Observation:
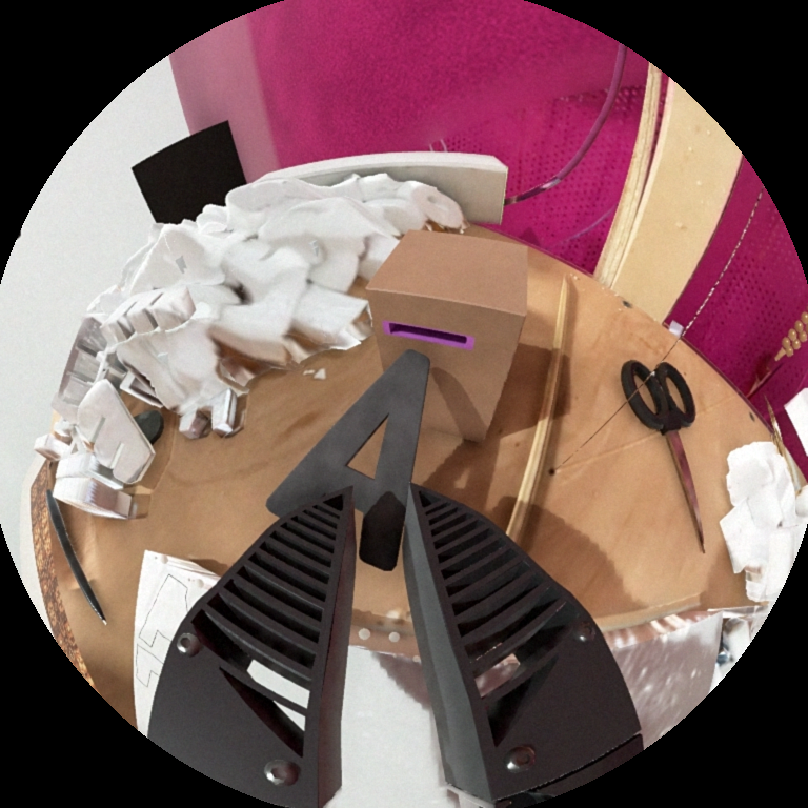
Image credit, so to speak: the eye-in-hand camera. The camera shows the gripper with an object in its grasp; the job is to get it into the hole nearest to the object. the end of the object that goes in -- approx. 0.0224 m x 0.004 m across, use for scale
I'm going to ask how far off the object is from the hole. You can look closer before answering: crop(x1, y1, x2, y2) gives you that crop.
crop(270, 280, 530, 540)
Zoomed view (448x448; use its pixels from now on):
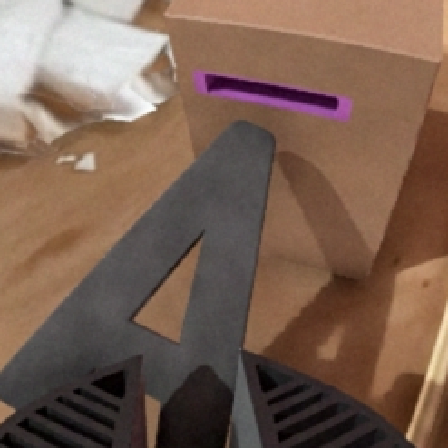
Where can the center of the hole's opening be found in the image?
(270, 94)
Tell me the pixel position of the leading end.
(256, 129)
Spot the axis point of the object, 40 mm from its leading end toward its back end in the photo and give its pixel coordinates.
(146, 348)
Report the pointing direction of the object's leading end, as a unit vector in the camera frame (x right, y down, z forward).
[0.43, -0.87, 0.26]
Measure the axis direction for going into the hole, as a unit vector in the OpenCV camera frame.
[0.31, -0.82, 0.48]
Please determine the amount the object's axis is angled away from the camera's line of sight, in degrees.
64.8 deg
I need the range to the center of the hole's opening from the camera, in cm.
8.4 cm
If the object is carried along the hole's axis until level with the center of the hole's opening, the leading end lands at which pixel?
(263, 111)
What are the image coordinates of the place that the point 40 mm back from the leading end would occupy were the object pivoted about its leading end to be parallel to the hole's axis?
(168, 352)
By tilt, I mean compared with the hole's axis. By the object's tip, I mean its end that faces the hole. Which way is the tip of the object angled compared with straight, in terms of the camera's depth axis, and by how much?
Toward the camera, 13.6°
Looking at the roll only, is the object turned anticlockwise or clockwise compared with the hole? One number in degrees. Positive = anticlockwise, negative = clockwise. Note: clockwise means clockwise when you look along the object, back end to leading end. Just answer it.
-14.7
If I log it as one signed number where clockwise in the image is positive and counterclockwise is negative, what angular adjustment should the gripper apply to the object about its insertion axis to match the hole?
-14.7°
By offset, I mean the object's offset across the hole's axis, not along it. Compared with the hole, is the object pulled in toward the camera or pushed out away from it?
Pushed out
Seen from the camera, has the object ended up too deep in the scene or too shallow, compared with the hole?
Too deep
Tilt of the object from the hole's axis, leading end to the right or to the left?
Right
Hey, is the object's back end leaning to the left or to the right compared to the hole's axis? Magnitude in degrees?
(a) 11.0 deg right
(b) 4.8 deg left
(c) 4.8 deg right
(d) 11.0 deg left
b
